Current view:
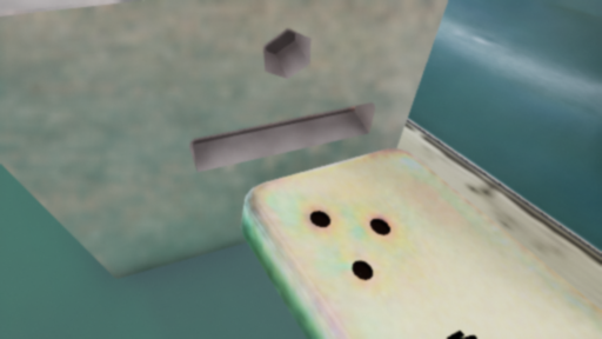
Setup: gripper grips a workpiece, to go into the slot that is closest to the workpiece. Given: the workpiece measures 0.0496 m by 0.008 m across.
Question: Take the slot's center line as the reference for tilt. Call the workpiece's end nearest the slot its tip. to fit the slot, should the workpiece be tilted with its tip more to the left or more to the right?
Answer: right
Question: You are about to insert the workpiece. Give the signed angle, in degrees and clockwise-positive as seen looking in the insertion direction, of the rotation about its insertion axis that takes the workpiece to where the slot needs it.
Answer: -15°
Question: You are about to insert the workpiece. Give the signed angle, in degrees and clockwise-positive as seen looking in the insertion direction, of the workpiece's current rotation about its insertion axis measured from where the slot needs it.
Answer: +15°
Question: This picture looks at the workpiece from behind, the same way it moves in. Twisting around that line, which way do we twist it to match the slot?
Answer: Counterclockwise.
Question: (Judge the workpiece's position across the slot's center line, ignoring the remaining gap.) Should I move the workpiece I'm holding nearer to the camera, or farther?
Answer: I should move it farther.
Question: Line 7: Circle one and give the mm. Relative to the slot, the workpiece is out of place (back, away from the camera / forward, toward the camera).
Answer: Forward, toward the camera, 6 mm
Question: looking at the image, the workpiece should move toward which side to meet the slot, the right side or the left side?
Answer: the left side
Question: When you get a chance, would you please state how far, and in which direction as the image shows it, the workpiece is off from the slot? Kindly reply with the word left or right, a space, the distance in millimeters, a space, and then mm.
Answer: right 5 mm
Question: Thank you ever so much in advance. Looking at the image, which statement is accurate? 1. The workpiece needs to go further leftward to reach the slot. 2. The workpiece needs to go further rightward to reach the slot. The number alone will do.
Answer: 1
